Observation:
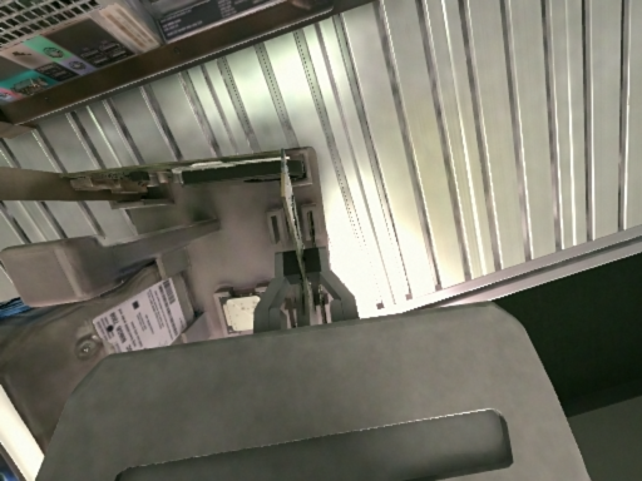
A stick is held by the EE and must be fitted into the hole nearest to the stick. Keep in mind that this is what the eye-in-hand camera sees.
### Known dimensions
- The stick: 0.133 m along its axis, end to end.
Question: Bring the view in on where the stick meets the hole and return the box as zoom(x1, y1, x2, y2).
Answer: zoom(230, 200, 380, 350)
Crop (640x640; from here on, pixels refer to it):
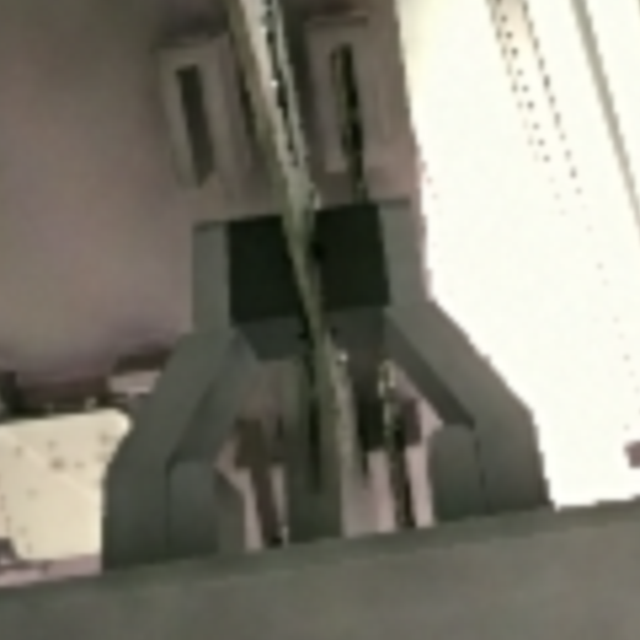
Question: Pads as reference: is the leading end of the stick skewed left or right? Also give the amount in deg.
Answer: 0°
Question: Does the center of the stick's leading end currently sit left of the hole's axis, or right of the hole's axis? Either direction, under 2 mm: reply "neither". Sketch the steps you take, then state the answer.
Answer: Leading end at (344, 398), hole at (308, 421)
Gap along the axis ≈ 5.2 mm
Pushed straight in, it lands at (347, 409)
Its miss has a component of 40.0 px right
Scale that way ≈ 4.56 px/mm
Offset = 40.0 / 4.56 = 8.8 mm
Answer: Right
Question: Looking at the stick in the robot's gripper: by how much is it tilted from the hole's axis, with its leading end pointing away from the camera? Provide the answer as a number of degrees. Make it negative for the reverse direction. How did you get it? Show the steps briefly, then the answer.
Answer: If it were straight, the stick would be seen about 28° from end-on
It's seen about 21° from end-on
Its rear end leans 28 - 21 = 7° toward the camera, so its leading end points away from the camera
Answer: 7
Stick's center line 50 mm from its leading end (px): (320, 293)
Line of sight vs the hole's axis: 27°
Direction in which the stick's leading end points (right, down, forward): [0.04, 0.57, 0.82]
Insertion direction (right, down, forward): [0.09, 0.66, 0.74]
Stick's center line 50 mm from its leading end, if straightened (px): (308, 263)
